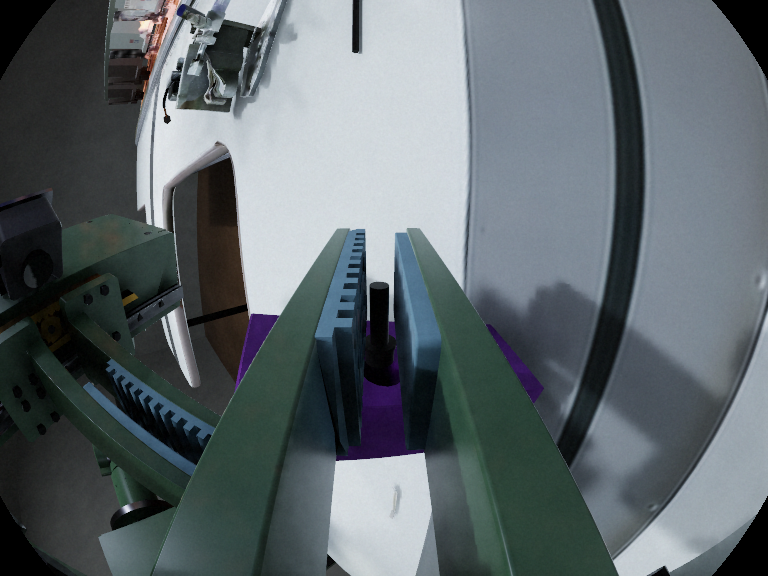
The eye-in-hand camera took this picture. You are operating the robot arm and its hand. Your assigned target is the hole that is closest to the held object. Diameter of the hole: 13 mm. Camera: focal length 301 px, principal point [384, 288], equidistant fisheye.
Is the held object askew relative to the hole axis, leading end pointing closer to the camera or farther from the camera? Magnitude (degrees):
1 deg closer
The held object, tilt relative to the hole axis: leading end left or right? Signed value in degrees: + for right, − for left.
12
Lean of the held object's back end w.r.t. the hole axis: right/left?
Left
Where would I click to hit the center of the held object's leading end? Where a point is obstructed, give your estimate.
[379, 359]
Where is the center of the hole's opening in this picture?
[382, 370]
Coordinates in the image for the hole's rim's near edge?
[378, 385]
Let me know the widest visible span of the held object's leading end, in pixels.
29
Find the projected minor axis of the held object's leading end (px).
17
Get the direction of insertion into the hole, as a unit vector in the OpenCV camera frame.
[-0.21, 0.88, 0.43]
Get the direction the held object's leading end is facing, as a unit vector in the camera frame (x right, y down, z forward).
[-0.01, 0.92, 0.40]
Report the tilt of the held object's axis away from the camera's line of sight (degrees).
53
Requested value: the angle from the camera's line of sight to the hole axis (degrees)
49
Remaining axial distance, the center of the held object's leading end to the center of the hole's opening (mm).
4 mm
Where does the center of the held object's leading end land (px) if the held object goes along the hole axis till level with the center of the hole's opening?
[376, 369]
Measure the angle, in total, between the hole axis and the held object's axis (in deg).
12
